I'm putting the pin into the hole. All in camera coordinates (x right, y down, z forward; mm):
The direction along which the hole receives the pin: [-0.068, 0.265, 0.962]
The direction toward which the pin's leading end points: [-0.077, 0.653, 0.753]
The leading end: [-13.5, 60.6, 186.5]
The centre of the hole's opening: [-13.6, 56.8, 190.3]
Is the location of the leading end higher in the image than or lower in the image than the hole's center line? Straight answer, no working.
Lower

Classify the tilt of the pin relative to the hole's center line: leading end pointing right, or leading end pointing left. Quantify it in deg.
1 degree left

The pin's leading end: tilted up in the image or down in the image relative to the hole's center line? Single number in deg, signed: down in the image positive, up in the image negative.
25
